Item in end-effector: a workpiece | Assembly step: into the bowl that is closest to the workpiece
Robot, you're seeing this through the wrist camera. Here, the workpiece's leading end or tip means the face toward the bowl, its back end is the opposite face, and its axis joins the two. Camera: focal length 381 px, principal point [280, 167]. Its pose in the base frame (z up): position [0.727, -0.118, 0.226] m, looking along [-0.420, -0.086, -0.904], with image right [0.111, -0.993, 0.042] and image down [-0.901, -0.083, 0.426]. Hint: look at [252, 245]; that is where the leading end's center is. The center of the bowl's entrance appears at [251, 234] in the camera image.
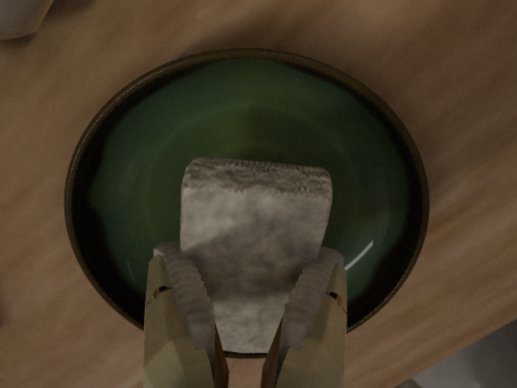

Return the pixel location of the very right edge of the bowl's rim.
[419, 239]
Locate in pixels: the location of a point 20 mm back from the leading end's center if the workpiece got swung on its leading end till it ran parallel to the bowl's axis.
[251, 269]
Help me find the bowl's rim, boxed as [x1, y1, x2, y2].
[72, 57, 422, 354]
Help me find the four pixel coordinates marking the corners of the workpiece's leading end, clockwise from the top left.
[194, 153], [325, 166], [295, 315], [192, 308]
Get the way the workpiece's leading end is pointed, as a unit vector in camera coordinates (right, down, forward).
[-0.02, -0.48, 0.87]
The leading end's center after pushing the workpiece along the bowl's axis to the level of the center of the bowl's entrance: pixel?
[252, 239]
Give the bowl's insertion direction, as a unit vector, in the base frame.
[0.00, 0.00, -1.00]
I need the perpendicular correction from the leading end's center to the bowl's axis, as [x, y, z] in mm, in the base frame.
[3.4, 0.6, 0.0]
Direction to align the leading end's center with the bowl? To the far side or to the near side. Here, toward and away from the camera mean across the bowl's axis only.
near side
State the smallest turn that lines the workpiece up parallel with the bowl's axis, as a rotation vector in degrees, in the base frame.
[1, 4, 0]
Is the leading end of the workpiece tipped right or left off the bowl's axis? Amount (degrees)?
0.9° right
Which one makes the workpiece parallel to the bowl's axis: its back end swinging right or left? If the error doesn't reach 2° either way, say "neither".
neither
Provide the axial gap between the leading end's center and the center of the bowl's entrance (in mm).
5.5
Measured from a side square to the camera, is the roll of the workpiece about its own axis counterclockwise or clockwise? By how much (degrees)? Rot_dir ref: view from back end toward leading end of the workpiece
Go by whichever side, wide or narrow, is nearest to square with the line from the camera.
2.0° clockwise
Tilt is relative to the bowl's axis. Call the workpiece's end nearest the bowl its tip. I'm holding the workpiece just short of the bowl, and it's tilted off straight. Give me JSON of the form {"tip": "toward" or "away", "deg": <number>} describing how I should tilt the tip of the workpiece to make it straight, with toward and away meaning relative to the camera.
{"tip": "away", "deg": 3.8}
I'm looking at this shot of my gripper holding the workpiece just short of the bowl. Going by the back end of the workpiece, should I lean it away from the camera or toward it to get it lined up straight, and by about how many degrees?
Toward the camera, 3.8°
